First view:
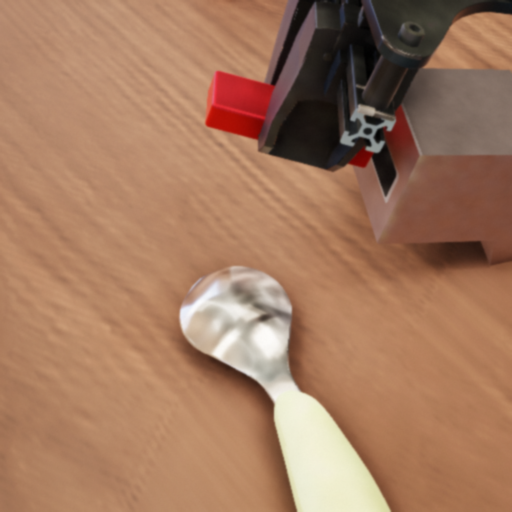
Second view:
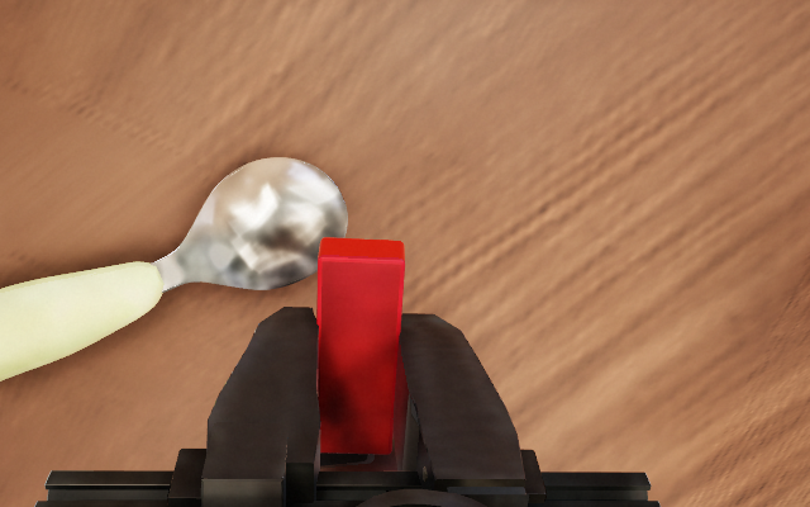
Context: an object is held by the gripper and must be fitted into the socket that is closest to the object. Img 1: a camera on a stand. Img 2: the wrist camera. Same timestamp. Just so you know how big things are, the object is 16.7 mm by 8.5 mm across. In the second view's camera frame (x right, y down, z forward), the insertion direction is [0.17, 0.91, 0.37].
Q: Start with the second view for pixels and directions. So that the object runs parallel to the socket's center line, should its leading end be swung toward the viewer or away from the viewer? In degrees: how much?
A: Toward, 9.9°

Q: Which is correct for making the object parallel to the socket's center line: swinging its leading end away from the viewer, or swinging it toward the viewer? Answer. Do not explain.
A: Toward

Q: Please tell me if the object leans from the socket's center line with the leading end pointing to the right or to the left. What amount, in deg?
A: Left, 11.9°

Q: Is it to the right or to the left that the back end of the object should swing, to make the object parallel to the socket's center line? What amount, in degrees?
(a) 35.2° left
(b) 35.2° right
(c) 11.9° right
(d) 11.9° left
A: d

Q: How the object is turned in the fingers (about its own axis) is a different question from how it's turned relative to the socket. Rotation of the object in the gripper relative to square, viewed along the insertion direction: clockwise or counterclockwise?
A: Clockwise

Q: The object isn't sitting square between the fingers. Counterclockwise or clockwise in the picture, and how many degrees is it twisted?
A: Clockwise, 2.0°

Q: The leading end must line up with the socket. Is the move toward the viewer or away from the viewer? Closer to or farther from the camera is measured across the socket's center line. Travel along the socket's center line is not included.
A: Away

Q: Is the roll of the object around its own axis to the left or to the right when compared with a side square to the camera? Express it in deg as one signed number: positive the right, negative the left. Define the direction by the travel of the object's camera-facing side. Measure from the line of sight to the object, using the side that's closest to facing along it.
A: 0.1

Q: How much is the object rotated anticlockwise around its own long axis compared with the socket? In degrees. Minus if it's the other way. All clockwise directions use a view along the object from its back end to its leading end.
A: 4.4

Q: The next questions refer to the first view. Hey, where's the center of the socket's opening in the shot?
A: (382,161)

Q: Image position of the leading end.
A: (370,140)

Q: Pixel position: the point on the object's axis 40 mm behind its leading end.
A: (239,105)

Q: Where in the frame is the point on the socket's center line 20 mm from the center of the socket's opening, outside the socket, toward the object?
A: (317,162)

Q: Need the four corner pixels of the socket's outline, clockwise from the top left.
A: (379,124), (397,174), (385,198), (369,149)

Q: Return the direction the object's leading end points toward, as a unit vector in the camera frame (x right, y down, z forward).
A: [0.95, 0.23, 0.21]

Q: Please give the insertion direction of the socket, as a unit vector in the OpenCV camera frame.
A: [0.96, -0.03, 0.27]

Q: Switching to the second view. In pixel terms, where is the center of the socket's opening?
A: (327,450)

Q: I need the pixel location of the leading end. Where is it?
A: (353,441)

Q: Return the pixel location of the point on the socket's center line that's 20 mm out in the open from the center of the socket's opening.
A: (308,374)

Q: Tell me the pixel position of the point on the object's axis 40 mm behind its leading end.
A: (360,287)

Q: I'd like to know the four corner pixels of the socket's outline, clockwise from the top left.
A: (291,440), (371,431), (366,461), (282,470)

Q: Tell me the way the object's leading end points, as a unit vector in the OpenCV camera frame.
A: [-0.07, 0.87, 0.49]

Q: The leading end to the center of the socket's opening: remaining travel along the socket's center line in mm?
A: 2.6 mm

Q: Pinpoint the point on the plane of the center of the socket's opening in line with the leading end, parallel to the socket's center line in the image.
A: (356,451)

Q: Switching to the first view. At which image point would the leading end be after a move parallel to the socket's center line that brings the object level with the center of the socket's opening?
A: (378,140)
